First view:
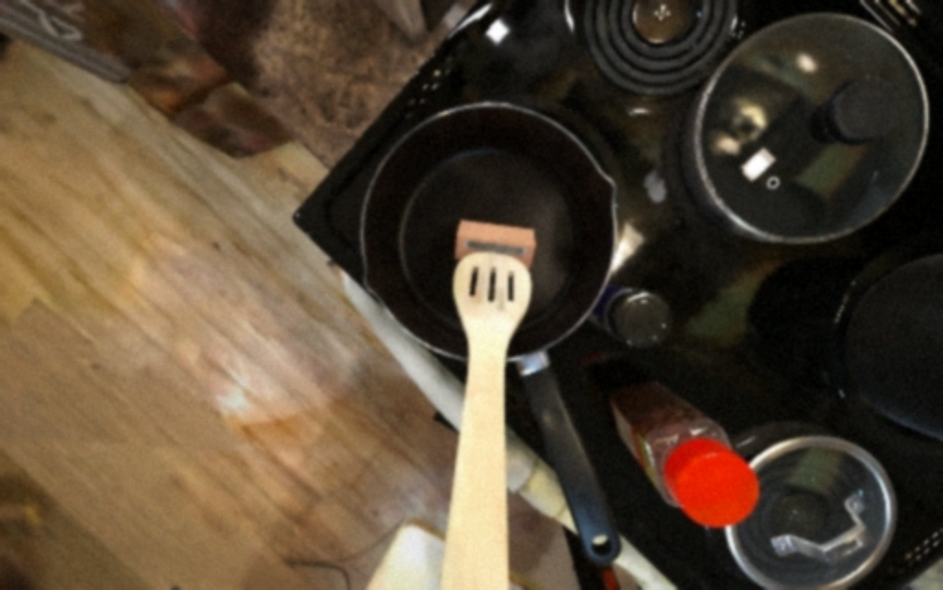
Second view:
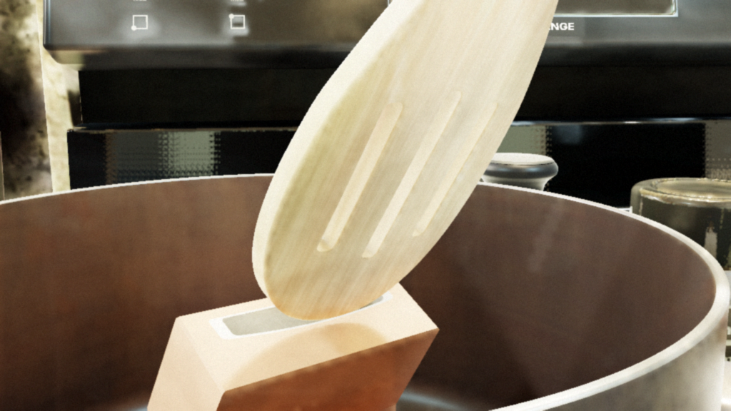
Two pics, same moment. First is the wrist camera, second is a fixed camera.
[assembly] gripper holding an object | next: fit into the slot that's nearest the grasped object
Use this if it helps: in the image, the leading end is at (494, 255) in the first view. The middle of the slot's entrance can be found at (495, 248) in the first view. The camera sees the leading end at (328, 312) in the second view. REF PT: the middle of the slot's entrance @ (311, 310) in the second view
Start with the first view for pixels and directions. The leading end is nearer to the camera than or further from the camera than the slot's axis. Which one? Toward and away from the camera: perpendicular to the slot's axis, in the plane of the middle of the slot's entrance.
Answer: further

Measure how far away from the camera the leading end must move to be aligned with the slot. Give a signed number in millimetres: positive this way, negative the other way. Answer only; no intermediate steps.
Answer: -5

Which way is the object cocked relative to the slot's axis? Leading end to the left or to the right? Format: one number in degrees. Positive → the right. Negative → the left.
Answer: 0

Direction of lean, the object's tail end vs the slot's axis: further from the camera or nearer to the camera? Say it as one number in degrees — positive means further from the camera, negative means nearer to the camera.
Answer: 0

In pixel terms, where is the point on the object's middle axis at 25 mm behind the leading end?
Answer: (493, 271)

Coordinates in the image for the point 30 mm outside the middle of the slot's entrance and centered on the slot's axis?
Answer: (493, 266)

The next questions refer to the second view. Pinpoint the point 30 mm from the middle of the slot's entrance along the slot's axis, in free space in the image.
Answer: (353, 217)

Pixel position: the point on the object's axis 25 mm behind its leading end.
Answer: (365, 233)

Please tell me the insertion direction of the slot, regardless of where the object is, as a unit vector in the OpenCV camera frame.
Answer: [-0.36, 0.78, 0.52]

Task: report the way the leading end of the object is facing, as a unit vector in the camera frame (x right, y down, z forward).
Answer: [-0.36, 0.78, 0.52]

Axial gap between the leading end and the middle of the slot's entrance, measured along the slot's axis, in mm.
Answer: 4 mm

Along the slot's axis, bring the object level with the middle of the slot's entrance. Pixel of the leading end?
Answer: (322, 323)

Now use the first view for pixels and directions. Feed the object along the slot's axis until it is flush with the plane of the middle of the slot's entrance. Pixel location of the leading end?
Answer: (494, 253)
